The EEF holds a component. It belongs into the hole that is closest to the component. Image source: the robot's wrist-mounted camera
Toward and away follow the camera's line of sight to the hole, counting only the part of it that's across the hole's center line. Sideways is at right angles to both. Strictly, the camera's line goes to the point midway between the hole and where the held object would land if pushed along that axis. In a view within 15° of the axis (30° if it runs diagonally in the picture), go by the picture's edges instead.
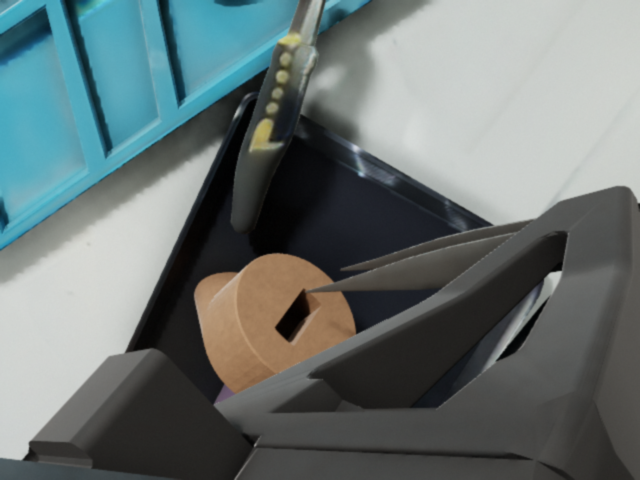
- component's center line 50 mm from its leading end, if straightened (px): (447, 180)
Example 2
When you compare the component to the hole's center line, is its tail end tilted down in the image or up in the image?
down
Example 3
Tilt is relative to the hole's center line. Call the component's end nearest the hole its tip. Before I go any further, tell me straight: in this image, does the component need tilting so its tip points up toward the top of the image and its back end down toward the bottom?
No
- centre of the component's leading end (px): (323, 280)
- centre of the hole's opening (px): (298, 316)
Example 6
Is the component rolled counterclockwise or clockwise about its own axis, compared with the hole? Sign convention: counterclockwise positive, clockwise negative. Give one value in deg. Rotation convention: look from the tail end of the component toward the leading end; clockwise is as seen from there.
-15
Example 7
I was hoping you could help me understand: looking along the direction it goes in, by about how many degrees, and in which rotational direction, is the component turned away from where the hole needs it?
15° clockwise
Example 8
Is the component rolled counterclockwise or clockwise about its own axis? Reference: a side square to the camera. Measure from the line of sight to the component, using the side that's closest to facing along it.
counterclockwise
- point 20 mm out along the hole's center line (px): (340, 283)
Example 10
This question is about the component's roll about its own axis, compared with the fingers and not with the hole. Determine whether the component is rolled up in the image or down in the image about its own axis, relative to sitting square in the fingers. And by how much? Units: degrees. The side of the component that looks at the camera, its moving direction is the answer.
up, 16°
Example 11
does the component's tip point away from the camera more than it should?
yes
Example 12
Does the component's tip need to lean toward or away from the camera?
It needs to lean toward the camera.
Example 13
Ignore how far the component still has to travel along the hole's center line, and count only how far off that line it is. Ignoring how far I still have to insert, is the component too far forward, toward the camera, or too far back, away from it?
It's too far back.
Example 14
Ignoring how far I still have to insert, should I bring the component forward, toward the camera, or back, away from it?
I should bring it forward.
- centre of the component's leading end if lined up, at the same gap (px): (322, 297)
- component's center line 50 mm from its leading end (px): (454, 259)
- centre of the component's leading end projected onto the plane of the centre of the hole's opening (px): (300, 299)
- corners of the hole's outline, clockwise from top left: (304, 287), (322, 304), (293, 346), (273, 328)
